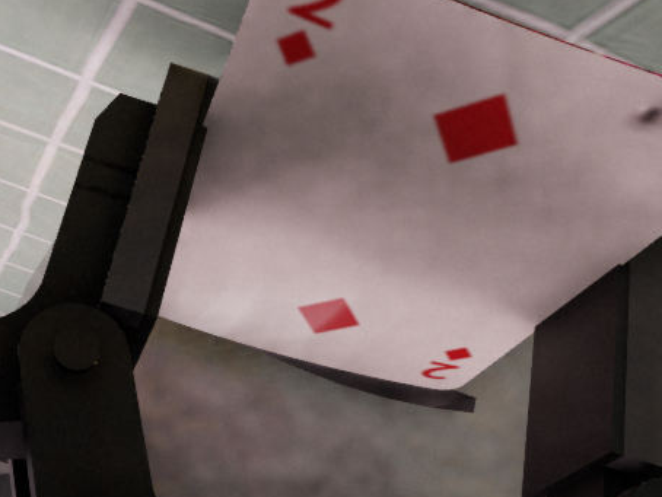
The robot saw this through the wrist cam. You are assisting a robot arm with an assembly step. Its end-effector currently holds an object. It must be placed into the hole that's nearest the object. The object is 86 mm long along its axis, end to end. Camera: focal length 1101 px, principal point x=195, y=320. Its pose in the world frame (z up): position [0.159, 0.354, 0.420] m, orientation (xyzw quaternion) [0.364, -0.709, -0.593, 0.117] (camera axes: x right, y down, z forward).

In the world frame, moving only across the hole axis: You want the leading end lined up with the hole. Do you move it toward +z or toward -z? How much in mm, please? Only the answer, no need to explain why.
-z, 2.9 mm
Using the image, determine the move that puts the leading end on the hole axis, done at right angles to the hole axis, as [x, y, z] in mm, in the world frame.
[-8.0, -3.7, -2.9]
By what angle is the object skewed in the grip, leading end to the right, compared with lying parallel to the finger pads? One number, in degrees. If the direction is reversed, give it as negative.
1
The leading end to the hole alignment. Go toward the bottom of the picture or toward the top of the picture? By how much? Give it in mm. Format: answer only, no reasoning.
down, 3.3 mm
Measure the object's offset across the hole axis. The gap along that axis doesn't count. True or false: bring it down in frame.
True
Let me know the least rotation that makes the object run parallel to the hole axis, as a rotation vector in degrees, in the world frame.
[-9, -4, -8]
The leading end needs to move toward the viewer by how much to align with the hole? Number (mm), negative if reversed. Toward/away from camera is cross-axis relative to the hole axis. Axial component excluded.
-8.7
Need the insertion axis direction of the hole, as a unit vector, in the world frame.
[-0.42, 0.91, 0.00]
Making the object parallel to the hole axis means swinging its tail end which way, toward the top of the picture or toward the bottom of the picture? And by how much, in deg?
down, 13°
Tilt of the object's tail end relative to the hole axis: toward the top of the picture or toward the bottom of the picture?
up
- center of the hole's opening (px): x=325, y=362
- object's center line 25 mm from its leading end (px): x=344, y=291
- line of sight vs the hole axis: 25°
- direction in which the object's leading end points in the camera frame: [-0.20, 0.39, 0.90]
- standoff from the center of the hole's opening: 8.8 mm
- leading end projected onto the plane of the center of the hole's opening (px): x=276, y=361
